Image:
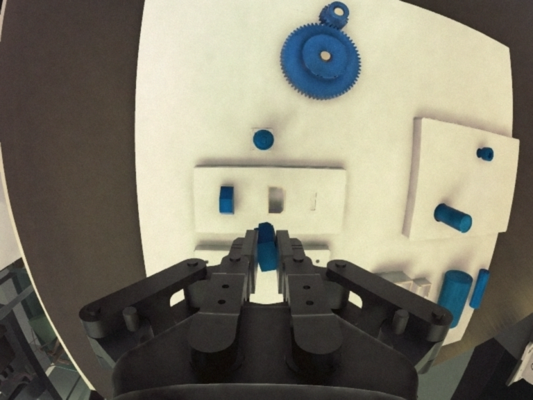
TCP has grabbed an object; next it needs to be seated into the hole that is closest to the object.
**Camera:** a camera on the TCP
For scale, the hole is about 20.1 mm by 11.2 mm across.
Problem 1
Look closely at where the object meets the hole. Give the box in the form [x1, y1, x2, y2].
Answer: [180, 160, 310, 290]
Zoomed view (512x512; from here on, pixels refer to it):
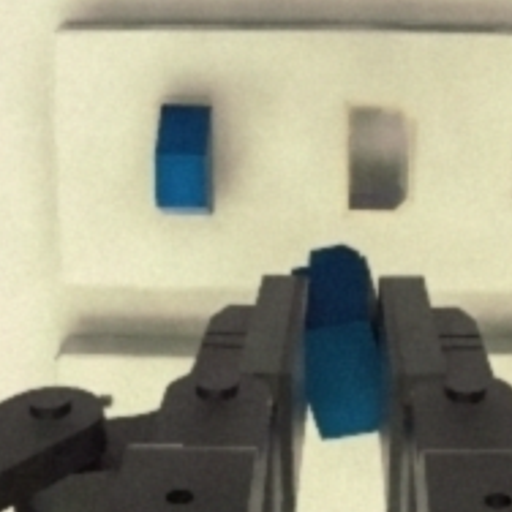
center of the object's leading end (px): [344, 286]
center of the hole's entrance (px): [379, 159]
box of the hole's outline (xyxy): [349, 107, 409, 210]
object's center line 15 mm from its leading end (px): [344, 340]
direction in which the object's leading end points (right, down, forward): [0.01, -0.45, 0.89]
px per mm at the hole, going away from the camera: 5.1
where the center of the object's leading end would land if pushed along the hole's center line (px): [334, 234]
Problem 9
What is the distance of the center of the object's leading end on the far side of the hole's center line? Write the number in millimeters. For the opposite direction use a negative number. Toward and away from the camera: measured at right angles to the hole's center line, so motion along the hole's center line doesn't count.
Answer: 12.0
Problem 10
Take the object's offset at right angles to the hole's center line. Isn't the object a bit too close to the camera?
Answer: No
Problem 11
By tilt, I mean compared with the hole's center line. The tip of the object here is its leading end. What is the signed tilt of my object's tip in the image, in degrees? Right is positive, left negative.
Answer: 7°
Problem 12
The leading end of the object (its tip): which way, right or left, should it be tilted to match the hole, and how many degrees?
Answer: Left, 7°
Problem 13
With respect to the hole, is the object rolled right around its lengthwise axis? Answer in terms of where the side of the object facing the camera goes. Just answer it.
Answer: no
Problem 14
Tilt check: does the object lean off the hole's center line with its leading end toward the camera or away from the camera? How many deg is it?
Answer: 12° toward
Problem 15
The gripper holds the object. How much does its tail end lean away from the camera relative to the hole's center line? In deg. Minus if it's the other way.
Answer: 12
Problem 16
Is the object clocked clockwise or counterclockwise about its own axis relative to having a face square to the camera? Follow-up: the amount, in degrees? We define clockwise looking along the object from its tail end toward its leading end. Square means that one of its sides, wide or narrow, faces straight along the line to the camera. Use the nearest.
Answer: 13° counterclockwise
